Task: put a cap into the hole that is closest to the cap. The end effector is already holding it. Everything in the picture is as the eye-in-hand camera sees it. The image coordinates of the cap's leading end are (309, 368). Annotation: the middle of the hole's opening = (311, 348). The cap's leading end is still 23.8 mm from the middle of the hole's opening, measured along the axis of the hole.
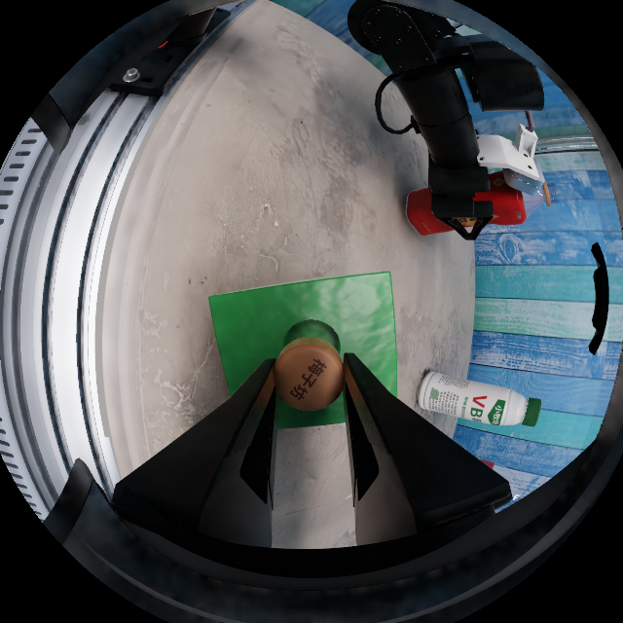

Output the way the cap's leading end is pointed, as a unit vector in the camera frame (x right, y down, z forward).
[0.01, -0.09, 1.00]
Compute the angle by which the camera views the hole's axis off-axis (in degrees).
18 deg
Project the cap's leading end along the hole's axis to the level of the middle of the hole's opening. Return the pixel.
(310, 352)
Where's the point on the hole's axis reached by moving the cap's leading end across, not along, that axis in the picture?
(310, 363)
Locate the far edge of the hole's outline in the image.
(309, 374)
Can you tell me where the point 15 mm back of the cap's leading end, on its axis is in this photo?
(308, 380)
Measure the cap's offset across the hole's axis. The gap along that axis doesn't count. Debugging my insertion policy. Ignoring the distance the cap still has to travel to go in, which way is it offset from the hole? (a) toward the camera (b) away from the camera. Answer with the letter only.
b
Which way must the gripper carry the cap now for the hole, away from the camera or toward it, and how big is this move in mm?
Toward the camera, 2.3 mm.
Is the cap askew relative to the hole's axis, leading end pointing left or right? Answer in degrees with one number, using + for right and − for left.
0
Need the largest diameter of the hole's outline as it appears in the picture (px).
58 px
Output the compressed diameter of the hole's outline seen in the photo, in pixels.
55 px
